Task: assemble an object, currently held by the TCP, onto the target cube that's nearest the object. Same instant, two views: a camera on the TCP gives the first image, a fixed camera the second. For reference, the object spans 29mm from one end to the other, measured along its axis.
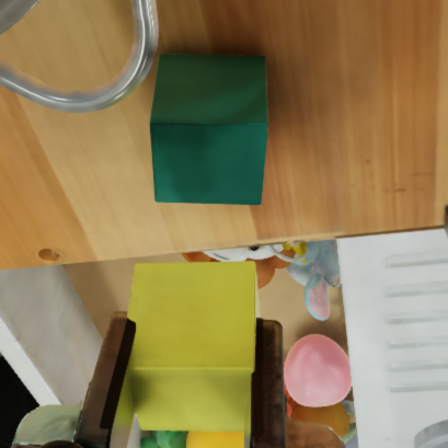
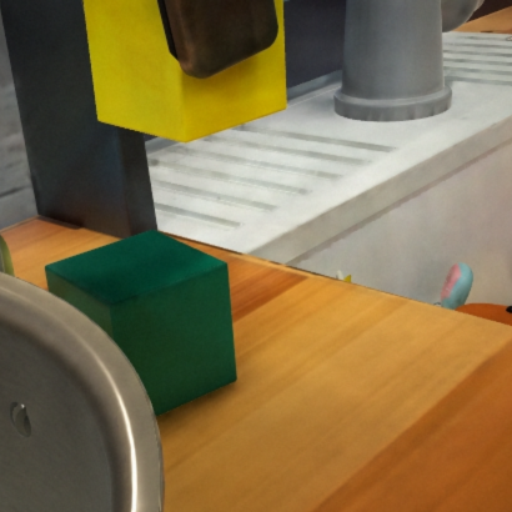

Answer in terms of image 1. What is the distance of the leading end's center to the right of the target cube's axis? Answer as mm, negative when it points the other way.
-0.2
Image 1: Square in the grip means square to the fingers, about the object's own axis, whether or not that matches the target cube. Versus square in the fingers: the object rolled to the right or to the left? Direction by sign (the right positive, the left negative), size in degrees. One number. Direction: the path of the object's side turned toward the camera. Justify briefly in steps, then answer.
Across its leading end, its midline runs from (144, 297) to (258, 295)
Square in the fingers, that would run from (143, 293) to (258, 300)
So it's rolled about 7° to the left
=> -7
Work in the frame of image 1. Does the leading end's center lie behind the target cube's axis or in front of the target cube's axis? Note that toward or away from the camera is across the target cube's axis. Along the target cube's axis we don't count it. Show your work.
Image 1: leading end at (201, 296), target cube at (208, 166)
Image 2: leading end at (191, 115), target cube at (133, 263)
Let g be the gap along the axis, d the offset away from image 1's camera, and s the offset to the right in image 1
s ≈ -0.2 mm
In image 1 it looks 32.7 mm out along the axis: 0.69 g + 0.72 d = 32.7
In image 2 it looks 15.9 mm across the axis (right is positive): 0.89 d - 0.46 s = 15.9
Solving: g = 28.9 mm, d = 17.8 mm
=> behind
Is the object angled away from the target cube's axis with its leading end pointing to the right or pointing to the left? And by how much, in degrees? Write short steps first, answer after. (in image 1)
Leading end at (201, 296)
20 mm back along its center line: (195, 366)
If it were straight, that would be at (197, 366)
The difference has a component of 1.6 px to the left
At about 4.29 px/mm, that's 1.6 / 4.29 = 0.4 mm
Its rear end leans asin(0.4 / 20) = 1° that way, so its leading end points to the right
=> right, 1 deg
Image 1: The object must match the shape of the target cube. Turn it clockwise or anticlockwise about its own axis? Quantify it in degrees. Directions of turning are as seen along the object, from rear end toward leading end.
clockwise, 6 deg
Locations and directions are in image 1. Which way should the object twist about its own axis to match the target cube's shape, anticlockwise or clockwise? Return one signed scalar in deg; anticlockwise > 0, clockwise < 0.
-6
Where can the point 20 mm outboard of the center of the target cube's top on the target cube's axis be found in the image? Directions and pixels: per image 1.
(205, 224)
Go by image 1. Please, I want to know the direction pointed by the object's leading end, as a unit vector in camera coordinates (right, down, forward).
[0.08, -0.73, 0.67]
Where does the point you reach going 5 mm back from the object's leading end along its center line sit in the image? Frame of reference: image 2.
(189, 92)
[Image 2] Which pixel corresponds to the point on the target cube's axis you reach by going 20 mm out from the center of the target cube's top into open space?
(122, 175)
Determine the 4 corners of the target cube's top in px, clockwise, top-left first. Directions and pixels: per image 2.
(41, 264), (153, 227), (230, 262), (110, 306)
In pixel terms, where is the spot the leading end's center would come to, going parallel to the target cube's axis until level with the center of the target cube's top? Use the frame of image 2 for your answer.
(202, 240)
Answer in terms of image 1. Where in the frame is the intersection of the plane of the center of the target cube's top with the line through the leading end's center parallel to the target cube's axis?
(205, 212)
